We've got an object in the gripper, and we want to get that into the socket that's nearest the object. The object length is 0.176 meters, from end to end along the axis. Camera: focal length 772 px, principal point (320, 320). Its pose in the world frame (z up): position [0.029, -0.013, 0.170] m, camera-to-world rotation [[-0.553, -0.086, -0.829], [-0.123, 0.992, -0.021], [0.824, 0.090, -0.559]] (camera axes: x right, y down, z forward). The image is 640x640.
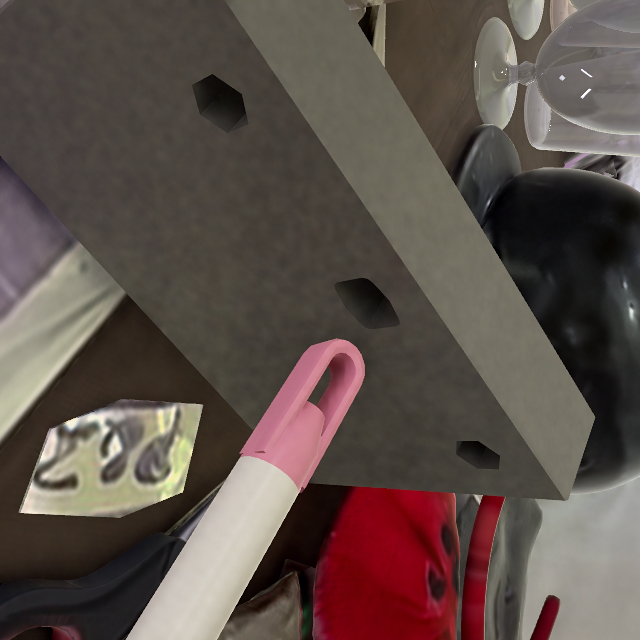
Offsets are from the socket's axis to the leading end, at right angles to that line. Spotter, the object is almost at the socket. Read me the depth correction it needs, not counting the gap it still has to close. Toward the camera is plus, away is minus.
-2.0 mm
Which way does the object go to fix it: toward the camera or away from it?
Away from the camera, 2.0 mm.
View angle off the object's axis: 58°
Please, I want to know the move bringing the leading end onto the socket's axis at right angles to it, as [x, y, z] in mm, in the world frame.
[-0.9, 0.7, -1.9]
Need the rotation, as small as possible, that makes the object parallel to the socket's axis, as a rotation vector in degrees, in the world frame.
[0, 0, 0]
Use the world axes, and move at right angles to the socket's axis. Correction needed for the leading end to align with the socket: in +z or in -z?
-z
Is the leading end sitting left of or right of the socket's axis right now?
Right
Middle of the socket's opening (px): (366, 304)
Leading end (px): (344, 348)
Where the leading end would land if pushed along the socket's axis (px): (372, 301)
